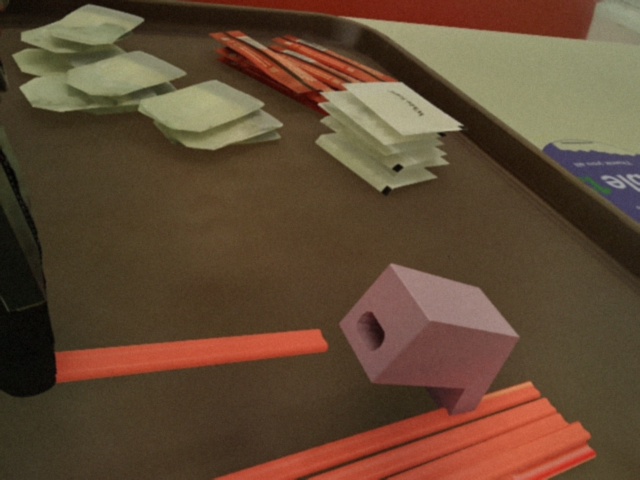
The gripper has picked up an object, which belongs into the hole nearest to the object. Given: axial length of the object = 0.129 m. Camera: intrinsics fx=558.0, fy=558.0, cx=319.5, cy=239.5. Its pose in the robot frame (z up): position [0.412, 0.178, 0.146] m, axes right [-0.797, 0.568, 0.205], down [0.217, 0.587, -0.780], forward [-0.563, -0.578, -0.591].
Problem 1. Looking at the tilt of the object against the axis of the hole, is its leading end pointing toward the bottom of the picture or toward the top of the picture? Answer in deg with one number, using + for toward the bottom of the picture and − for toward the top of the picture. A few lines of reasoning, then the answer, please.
Leading end at (321, 340)
50 mm back along its center line: (122, 360)
If it were straight, that would be at (139, 317)
The difference has a component of 46.8 px toward the bottom of the picture
At about 5.04 px/mm, that's 46.8 / 5.04 = 9.3 mm
Its rear end leans asin(9.3 / 50) = 11° that way, so its leading end points toward the top of the picture
So: -11
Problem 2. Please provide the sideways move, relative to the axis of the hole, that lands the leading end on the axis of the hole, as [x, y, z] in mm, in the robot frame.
[-2.6, 3.6, 7.3]
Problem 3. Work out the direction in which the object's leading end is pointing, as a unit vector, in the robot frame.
[-0.97, 0.16, -0.17]
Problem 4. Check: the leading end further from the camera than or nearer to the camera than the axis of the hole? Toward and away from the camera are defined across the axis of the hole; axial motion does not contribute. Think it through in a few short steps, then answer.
Leading end at (321, 340), hole at (370, 330)
Gap along the axis ≈ 9.8 mm
Pushed straight in, it lands at (347, 343)
Its miss has a component of 20.8 px further from the camera
Scale that way ≈ 2.77 px/mm
Offset = 20.8 / 2.77 = 7.5 mm
So: further
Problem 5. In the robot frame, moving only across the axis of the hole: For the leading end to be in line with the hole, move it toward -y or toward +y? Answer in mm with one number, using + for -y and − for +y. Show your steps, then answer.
Move toward the bottom of the picture ≈ -4.0 mm, along [0.41, 0.59, -0.70]
Move further from the camera ≈ -7.5 mm, along [0.13, -0.79, -0.60]
y: -4.0 × 0.59 + -7.5 × -0.79 = 3.6 mm
So: -3.6
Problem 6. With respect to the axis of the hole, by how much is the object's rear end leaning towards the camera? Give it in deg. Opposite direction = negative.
-8
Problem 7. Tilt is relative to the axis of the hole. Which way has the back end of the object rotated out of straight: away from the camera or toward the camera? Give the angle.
Away from the camera, 8°
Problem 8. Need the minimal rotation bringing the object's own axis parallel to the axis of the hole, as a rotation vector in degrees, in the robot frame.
[-2, -13, -1]
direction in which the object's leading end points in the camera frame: [0.83, 0.02, 0.56]
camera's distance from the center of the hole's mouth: 14.8 cm
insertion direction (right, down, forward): [0.73, 0.21, 0.66]
